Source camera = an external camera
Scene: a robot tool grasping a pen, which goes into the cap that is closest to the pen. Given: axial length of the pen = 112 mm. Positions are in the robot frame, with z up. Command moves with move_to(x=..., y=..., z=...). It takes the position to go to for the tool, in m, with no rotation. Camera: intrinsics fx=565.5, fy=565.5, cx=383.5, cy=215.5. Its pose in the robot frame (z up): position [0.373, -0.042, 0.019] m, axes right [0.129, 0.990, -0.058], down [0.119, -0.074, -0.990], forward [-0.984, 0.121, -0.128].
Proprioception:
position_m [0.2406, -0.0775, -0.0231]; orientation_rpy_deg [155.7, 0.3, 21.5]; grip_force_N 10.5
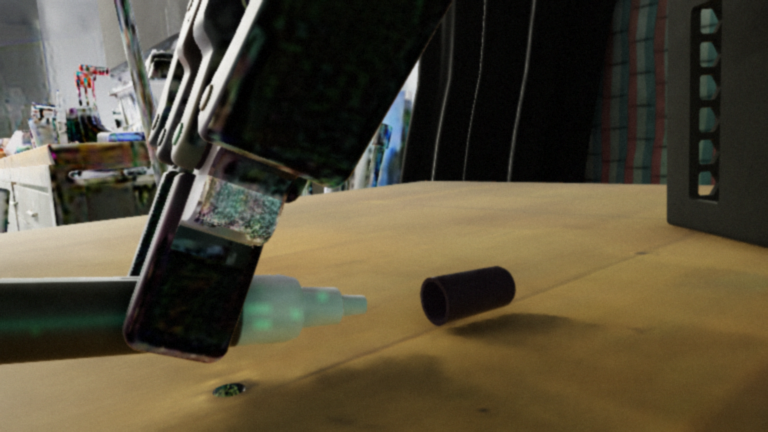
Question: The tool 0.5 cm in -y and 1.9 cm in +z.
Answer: move_to(x=0.2406, y=-0.0825, z=-0.0041)
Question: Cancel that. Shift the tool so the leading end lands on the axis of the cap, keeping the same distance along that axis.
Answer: move_to(x=0.2416, y=-0.0771, z=-0.0266)
